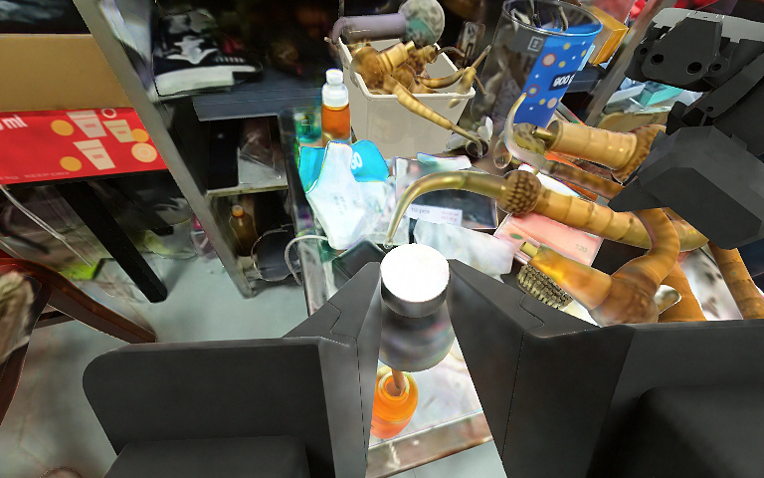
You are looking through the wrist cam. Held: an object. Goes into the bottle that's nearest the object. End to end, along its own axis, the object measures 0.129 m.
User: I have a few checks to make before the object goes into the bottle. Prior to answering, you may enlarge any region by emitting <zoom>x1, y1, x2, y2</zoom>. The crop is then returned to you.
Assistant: <zoom>350, 350, 450, 450</zoom>
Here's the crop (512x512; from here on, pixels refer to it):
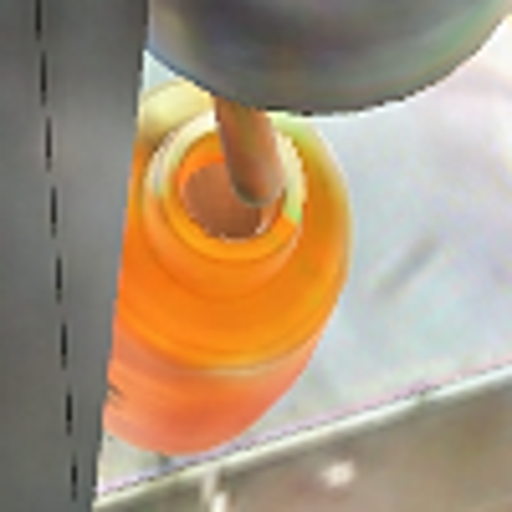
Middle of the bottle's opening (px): (232, 182)
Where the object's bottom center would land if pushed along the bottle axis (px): (228, 235)
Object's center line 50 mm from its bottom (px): (269, 34)
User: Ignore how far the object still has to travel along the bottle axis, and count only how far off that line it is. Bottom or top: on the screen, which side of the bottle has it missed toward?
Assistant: bottom
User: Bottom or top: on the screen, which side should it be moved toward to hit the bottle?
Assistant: top
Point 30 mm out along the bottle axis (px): (259, 123)
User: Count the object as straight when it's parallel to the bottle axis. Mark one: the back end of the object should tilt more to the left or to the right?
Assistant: right
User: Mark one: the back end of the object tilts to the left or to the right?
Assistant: left
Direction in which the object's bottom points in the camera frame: [0.02, 0.63, 0.77]
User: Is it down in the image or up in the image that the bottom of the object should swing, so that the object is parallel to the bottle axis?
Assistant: Up
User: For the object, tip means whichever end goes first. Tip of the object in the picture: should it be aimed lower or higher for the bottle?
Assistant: higher
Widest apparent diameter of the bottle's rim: 113 px
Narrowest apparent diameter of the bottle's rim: 102 px
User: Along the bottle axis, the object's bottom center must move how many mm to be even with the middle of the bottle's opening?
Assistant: Hard to tell from nearly end-on: probably 17 to 43 mm. A look from the side would help.
